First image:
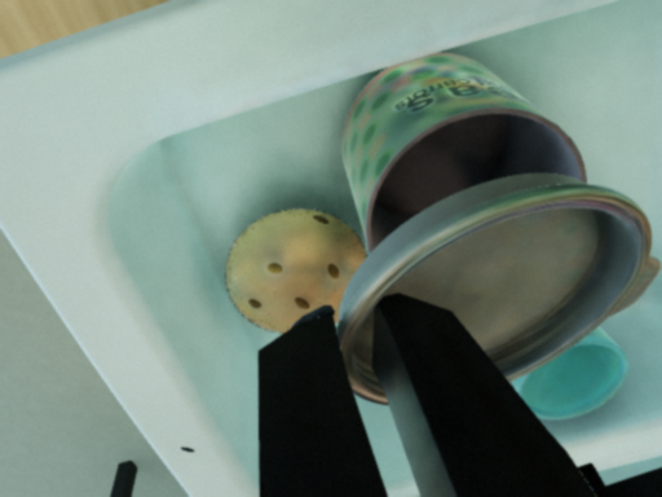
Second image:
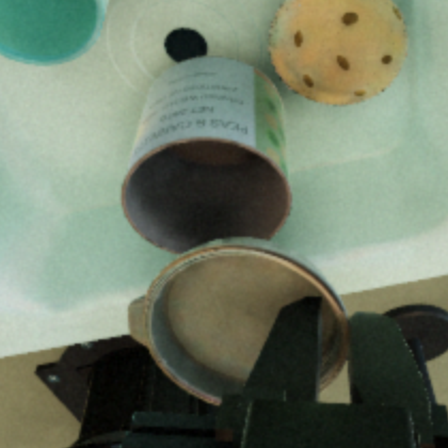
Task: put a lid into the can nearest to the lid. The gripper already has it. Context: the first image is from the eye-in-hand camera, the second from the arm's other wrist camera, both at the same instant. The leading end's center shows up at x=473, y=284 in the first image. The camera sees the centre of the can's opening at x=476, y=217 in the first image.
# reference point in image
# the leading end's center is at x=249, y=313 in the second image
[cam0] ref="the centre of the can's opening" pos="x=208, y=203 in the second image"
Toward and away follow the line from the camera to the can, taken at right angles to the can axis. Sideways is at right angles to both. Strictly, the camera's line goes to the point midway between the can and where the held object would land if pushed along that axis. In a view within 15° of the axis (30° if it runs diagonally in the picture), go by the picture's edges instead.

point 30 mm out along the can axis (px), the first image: x=517, y=280
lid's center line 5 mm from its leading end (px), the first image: x=484, y=303
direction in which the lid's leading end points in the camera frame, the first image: [-0.27, -0.71, 0.65]
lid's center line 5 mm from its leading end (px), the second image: x=246, y=324
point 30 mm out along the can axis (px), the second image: x=202, y=269
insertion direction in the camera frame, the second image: [-0.08, -0.58, 0.81]
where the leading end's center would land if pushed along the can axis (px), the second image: x=248, y=218
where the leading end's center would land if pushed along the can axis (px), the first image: x=425, y=193
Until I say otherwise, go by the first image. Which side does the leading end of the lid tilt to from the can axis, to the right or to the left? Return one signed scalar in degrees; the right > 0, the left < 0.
-1
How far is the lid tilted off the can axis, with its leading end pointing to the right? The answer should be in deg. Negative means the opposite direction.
-1
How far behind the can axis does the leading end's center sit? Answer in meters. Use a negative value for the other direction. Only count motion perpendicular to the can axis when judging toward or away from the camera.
-0.0152
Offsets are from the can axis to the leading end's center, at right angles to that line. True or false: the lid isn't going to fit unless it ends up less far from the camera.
False
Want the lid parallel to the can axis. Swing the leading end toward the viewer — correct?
no
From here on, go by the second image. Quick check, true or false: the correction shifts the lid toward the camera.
True
